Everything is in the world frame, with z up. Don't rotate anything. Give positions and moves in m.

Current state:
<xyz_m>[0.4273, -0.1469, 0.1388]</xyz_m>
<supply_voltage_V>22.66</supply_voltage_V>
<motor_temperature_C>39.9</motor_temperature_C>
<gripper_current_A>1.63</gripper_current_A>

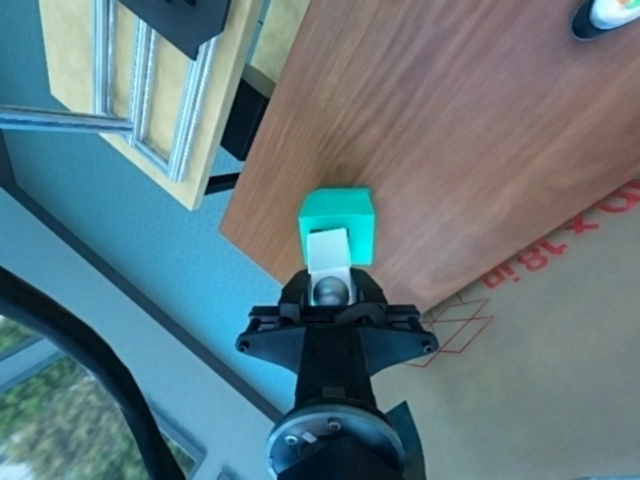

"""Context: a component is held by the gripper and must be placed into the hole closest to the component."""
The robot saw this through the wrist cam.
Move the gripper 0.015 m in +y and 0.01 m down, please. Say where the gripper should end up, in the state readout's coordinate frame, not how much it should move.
[0.4273, -0.1319, 0.1288]
